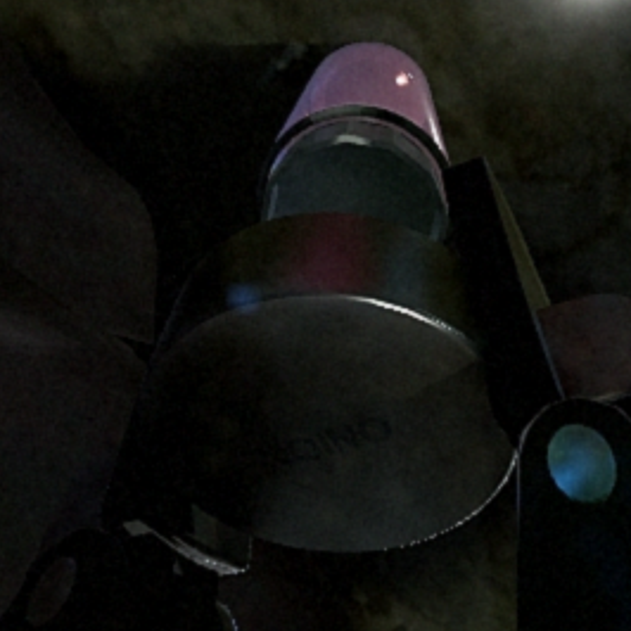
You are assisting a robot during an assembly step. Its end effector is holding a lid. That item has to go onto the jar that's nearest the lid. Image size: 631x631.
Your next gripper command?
Swing the lid's rear end 11 degrees towards the camera, pivoting on its leading end. Move the lid 2.4 mm away from the camera. Then slide it straight on.
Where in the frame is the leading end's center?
[336, 344]
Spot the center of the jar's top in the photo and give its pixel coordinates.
[352, 225]
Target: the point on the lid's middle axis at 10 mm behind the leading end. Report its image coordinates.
[329, 417]
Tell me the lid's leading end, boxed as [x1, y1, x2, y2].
[174, 211, 500, 452]
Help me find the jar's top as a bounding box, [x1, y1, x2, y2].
[259, 135, 447, 310]
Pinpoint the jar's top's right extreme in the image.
[447, 239]
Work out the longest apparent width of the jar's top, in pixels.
188
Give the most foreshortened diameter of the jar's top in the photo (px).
173
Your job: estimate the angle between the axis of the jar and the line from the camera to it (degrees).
28
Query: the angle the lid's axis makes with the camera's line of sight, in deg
50
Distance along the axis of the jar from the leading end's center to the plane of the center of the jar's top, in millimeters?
36.6 mm
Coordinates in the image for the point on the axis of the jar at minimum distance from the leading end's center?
[334, 360]
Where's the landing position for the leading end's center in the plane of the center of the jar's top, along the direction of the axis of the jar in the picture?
[353, 214]
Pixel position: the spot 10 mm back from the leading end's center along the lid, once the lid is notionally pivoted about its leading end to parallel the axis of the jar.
[328, 404]
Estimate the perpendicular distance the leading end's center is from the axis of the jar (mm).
2.5
